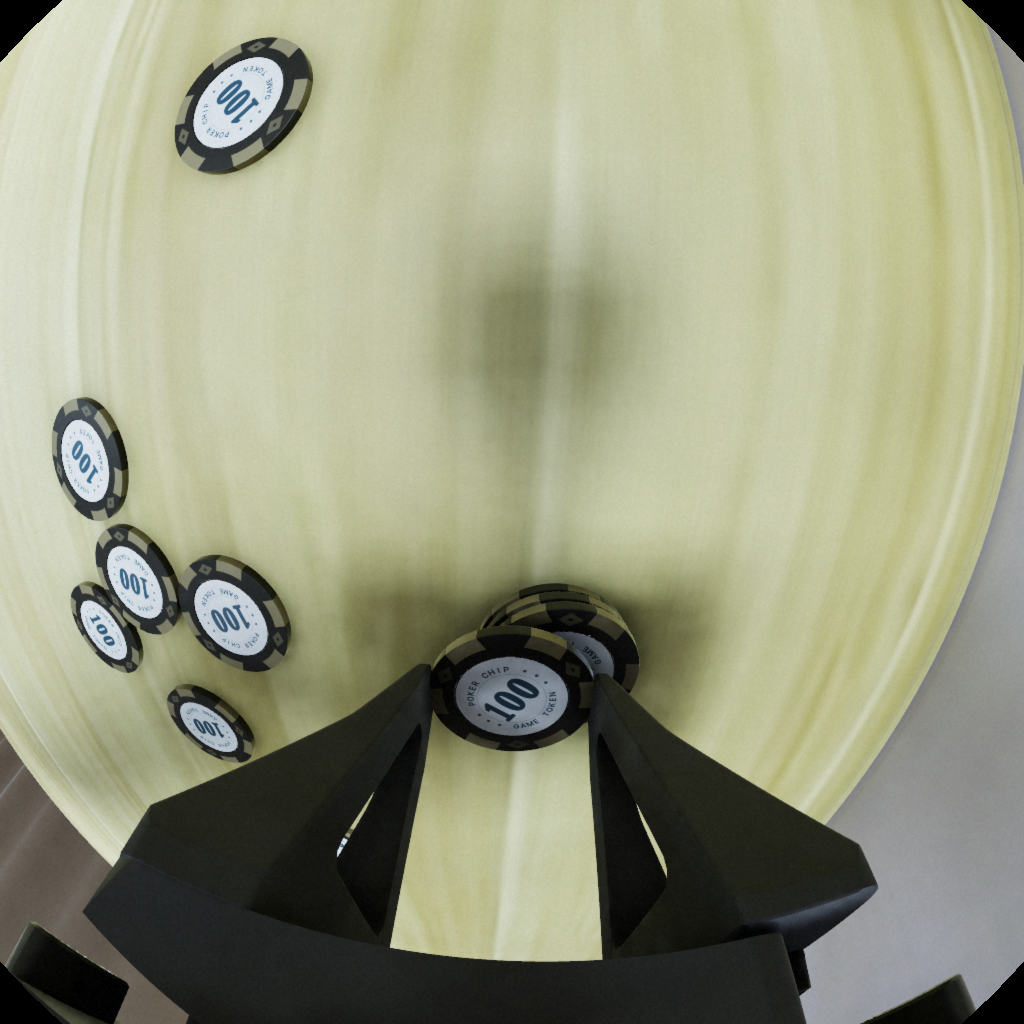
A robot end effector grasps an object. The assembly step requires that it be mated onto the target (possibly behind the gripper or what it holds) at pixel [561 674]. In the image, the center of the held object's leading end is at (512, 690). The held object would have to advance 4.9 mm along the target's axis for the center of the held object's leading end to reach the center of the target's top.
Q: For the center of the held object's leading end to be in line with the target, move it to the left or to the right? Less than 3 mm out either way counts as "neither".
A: right
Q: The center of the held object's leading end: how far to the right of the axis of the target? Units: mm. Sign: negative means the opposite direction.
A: -12
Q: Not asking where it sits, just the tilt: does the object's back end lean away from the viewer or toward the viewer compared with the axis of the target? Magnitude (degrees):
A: 0 degrees
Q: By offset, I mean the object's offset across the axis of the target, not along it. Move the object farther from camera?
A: No
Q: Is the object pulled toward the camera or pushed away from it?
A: pushed
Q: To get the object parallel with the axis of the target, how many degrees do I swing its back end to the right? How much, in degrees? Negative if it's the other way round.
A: 0
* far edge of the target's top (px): (559, 728)
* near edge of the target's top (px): (562, 607)
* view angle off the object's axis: 44 degrees
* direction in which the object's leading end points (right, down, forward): [0.03, -0.37, 0.93]
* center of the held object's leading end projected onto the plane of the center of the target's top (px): (512, 677)
